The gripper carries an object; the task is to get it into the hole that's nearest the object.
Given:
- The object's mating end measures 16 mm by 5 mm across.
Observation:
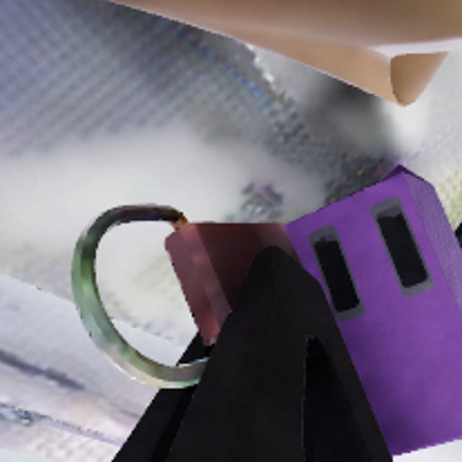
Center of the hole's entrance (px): (335, 272)
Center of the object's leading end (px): (291, 264)
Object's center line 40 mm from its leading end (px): (128, 295)
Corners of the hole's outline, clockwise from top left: (312, 241), (334, 231), (360, 305), (337, 313)
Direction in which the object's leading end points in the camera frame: [0.39, 0.10, 0.92]
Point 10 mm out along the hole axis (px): (317, 276)
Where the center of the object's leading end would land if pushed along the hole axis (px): (334, 258)
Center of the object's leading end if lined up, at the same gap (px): (292, 281)
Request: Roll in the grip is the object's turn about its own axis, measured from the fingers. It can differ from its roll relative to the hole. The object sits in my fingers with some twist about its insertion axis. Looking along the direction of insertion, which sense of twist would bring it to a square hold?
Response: Clockwise
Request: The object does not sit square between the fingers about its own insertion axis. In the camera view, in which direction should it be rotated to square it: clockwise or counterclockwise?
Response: Clockwise
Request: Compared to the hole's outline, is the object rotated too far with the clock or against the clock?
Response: against
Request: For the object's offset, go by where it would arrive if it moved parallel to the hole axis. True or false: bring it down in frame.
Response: True
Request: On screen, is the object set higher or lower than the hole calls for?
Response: higher
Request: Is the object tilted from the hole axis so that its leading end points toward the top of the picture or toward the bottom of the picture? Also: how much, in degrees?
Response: Up, 1 degree
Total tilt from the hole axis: 1 degree
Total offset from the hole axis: 3 mm
